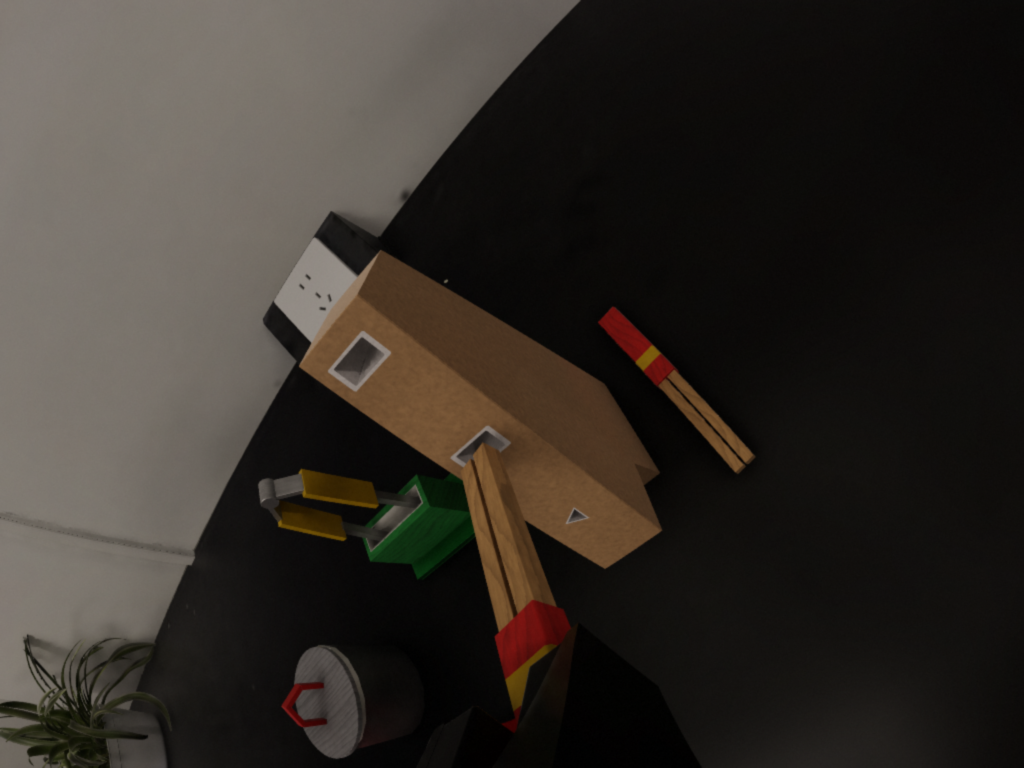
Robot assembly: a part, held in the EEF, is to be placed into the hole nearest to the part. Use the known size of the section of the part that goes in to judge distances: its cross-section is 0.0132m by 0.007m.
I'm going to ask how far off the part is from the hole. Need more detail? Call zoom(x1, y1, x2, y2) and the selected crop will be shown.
zoom(370, 350, 620, 600)
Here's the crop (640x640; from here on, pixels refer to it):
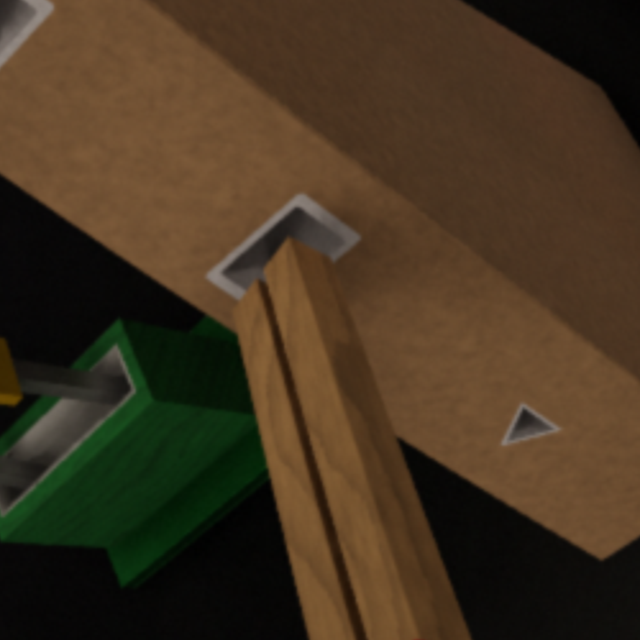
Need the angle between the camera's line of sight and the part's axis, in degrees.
34
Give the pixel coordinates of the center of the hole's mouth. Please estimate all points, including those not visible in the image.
[282, 257]
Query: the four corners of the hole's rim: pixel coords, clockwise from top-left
[219, 272], [297, 205], [346, 241], [269, 306]
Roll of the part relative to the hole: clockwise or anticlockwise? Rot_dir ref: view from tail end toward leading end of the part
Anticlockwise
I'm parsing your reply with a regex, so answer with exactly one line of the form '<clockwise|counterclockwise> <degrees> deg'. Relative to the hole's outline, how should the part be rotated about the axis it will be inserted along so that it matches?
clockwise 7 deg
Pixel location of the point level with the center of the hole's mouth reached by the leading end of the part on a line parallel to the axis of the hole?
[279, 245]
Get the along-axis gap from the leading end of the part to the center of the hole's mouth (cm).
0.82
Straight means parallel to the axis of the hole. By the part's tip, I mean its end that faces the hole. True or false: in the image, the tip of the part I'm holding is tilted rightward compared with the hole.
False
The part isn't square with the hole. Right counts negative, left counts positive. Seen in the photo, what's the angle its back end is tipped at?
-7°
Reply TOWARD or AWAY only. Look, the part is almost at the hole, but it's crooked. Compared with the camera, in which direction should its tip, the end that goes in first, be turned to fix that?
TOWARD
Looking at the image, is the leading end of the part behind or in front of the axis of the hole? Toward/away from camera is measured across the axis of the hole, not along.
In front
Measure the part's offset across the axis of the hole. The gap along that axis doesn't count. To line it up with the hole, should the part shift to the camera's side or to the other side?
the other side
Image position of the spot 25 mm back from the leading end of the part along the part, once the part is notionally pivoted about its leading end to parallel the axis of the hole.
[290, 424]
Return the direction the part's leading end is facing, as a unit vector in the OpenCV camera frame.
[-0.21, -0.41, 0.89]
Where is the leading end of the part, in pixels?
[281, 284]
